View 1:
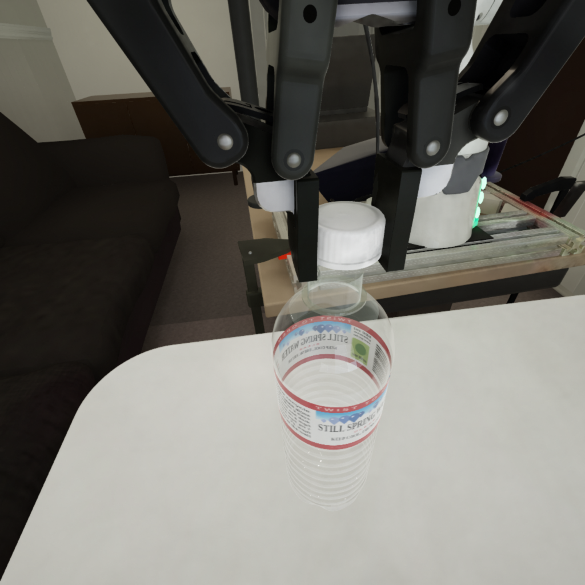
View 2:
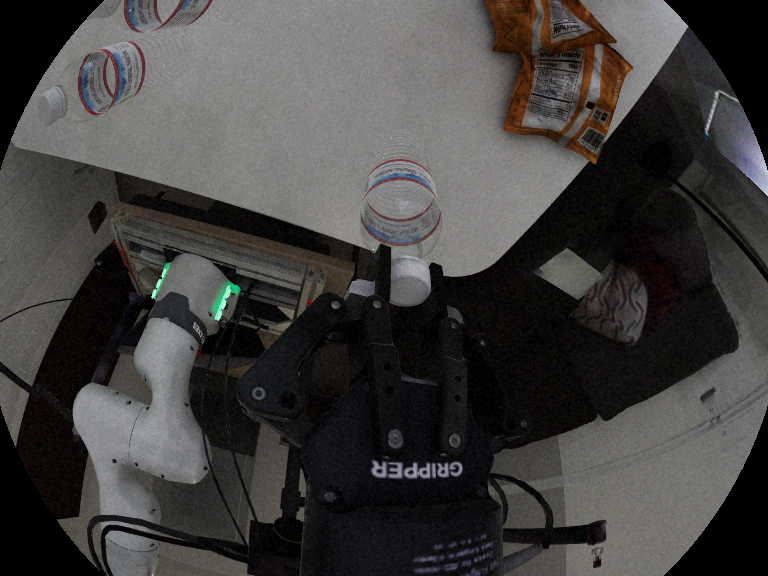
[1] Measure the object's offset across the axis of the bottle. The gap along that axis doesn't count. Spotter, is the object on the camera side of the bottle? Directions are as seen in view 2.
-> Yes

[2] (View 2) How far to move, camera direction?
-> 7 mm away from the camera.

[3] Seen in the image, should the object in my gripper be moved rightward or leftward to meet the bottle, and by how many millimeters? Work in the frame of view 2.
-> Leftward, 2 mm

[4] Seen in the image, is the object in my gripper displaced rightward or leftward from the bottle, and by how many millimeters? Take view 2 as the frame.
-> Rightward, 2 mm
